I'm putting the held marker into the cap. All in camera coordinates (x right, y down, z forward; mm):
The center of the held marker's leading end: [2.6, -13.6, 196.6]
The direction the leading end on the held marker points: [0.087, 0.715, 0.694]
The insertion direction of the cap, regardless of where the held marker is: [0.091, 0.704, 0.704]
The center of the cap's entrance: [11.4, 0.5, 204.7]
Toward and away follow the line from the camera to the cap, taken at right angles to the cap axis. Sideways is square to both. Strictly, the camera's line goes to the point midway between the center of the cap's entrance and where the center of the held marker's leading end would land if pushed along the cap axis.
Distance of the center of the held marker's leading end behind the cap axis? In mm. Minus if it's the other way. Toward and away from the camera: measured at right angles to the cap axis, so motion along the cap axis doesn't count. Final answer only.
+4.5
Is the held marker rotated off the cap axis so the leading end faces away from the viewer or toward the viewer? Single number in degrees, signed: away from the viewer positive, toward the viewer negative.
-1
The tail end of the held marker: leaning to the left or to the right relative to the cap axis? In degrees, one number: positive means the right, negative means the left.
0
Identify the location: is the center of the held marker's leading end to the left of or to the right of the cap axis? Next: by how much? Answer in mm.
7.2 mm left
